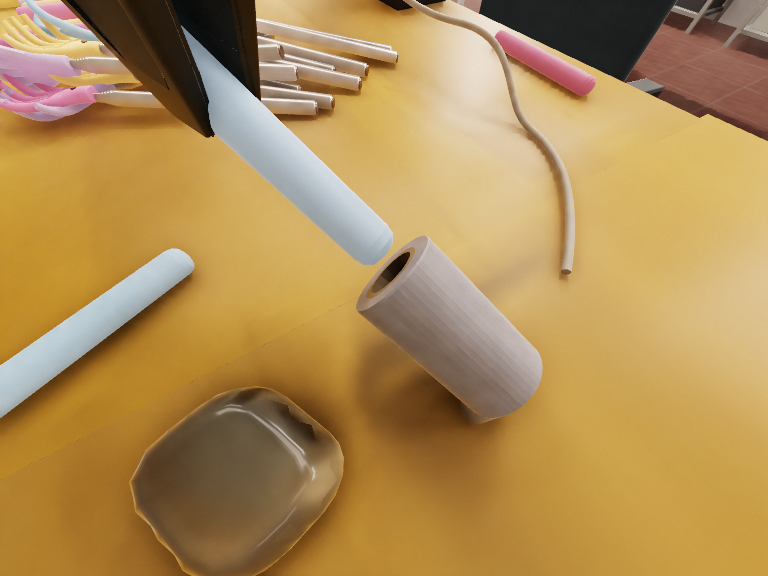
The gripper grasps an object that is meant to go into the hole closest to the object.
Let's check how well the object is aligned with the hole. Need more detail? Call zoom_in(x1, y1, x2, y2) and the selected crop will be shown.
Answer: zoom_in(200, 120, 440, 360)
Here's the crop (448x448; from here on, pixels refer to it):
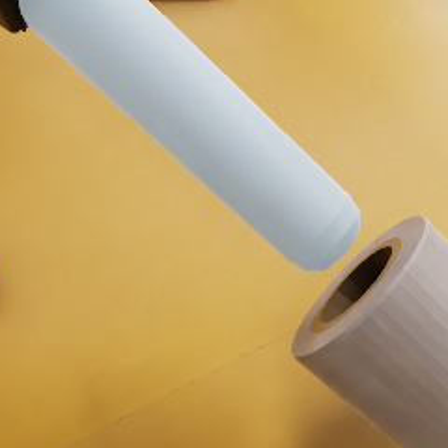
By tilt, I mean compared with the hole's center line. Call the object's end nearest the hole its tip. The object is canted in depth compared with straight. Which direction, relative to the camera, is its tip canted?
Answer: Toward the camera
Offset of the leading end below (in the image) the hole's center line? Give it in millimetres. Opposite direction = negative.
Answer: -2
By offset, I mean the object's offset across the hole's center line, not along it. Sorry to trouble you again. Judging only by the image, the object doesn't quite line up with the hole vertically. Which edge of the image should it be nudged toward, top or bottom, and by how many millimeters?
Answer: Bottom, 2 mm
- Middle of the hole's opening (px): [354, 284]
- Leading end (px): [344, 252]
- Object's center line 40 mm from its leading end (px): [130, 53]
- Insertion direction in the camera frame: [0.71, 0.65, 0.26]
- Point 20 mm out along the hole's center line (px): [256, 191]
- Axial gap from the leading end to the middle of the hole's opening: 4 mm
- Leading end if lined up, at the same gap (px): [334, 264]
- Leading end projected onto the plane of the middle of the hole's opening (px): [364, 272]
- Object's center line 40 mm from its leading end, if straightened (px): [130, 46]
